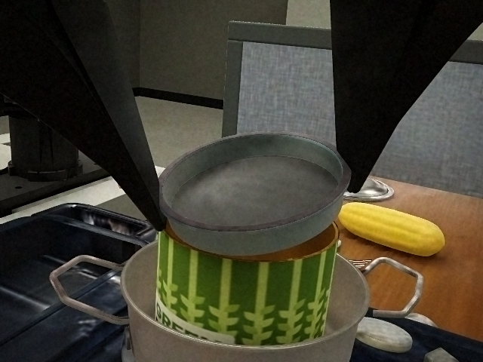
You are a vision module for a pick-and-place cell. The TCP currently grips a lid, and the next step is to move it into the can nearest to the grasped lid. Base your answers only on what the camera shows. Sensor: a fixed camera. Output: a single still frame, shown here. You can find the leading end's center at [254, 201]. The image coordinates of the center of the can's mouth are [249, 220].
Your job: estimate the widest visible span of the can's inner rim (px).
173 px
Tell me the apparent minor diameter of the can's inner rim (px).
66 px
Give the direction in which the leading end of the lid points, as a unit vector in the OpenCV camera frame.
[0.13, 0.86, 0.50]
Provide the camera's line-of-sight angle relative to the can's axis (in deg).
68°
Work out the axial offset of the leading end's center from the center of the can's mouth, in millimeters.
10 mm
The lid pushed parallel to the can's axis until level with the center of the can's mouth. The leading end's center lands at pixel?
[252, 227]
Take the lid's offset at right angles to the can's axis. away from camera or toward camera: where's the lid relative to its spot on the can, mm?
toward camera, 6 mm
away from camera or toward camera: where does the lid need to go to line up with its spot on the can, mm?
away from camera, 6 mm
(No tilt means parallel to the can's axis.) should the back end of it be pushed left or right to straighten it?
right
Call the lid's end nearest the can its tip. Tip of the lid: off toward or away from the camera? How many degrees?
Away, 13°
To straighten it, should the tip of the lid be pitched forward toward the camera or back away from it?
The tip should be pitched forward toward the camera.
